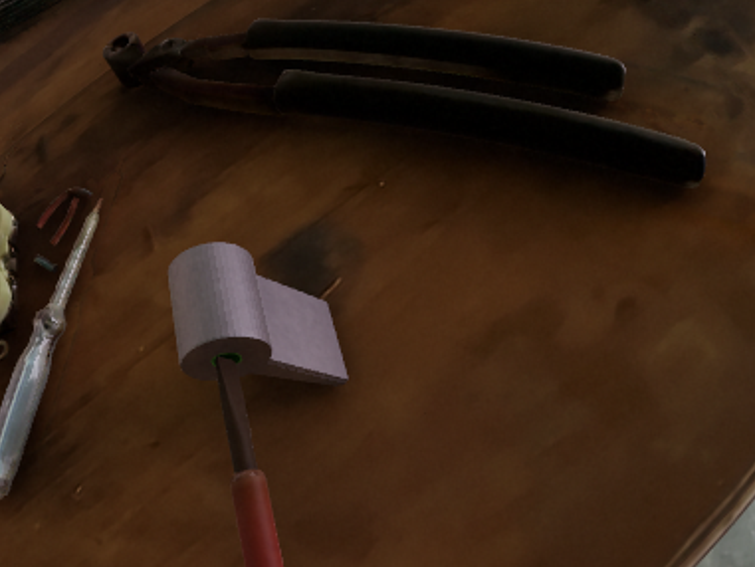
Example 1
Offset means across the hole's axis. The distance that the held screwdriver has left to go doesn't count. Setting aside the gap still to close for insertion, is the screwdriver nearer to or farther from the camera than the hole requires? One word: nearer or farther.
nearer
